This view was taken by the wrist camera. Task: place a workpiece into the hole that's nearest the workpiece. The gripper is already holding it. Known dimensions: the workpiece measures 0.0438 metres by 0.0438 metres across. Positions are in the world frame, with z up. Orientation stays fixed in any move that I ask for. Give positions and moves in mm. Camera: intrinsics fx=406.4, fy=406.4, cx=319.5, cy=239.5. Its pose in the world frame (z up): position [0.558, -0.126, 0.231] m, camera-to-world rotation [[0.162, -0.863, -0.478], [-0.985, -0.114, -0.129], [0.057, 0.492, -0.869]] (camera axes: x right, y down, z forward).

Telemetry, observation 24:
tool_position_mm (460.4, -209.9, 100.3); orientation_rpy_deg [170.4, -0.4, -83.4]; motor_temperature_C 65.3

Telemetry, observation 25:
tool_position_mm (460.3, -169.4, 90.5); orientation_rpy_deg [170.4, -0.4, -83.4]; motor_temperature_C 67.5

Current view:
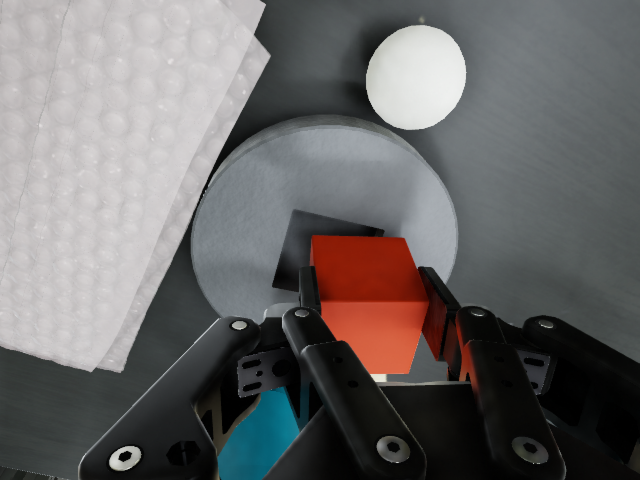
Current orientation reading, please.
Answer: [170.4, -0.4, -83.4]
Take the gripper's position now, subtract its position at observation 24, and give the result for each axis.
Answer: (-0.1, 40.5, -9.8)
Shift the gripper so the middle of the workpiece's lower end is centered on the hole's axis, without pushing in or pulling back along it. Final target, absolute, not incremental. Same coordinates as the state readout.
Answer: (463.1, -155.8, 90.5)
